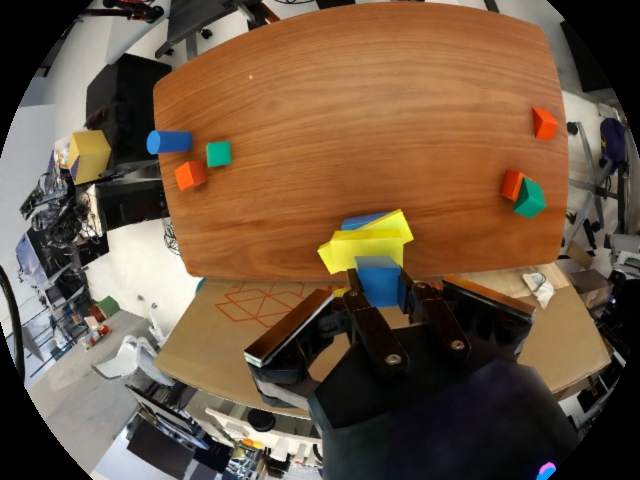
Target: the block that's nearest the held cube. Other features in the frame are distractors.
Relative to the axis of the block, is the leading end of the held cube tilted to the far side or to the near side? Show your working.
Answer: Leading end at (371, 273)
20 mm back along its center line: (376, 283)
If it were straight, that would be at (371, 286)
The difference has a component of 2.6 px to the near side
At about 1.2 px/mm, that's 2.6 / 1.2 = 2.2 mm
Its back end leans asin(2.2 / 20) = 6° that way, so its leading end points to the far side
=> Far side
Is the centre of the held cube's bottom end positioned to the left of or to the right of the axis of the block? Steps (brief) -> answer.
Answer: Leading end at (371, 273), block at (367, 256)
Gap along the axis ≈ 11.6 mm
Pushed straight on, it lands at (371, 266)
Its miss has a component of 5.1 px right
Scale that way ≈ 1.2 px/mm
Offset = 5.1 / 1.2 = 4.2 mm
=> Right
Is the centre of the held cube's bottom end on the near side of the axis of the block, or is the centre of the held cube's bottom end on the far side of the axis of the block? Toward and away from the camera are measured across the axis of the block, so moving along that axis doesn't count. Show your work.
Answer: Leading end at (371, 273), block at (367, 256)
Gap along the axis ≈ 11.6 mm
Pushed straight on, it lands at (371, 266)
Its miss has a component of 10.5 px to the far side
Scale that way ≈ 1.09 px/mm
Offset = 10.5 / 1.09 = 9.6 mm
=> Far side
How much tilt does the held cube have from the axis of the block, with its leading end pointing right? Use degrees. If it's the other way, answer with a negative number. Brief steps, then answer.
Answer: Leading end at (371, 273)
20 mm back along its center line: (376, 283)
If it were straight, that would be at (371, 286)
The difference has a component of 5.2 px right
At about 1.39 px/mm, that's 5.2 / 1.39 = 3.7 mm
Its back end leans asin(3.7 / 20) = 11° that way, so its leading end points left
=> -11
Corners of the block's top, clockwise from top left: (329, 240), (403, 238), (402, 270), (332, 271)
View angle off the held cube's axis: 25°
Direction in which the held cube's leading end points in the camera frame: [0.03, -0.24, 0.97]
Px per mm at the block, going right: 1.2
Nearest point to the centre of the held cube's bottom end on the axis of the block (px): (366, 262)
